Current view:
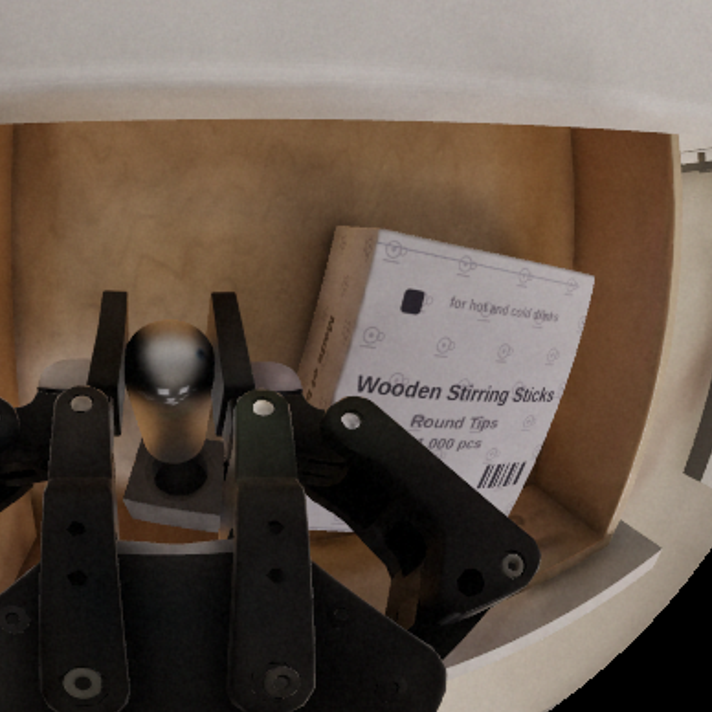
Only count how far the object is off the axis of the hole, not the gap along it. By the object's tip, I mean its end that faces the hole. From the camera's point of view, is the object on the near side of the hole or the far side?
The far side.
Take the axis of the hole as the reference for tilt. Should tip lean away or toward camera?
toward
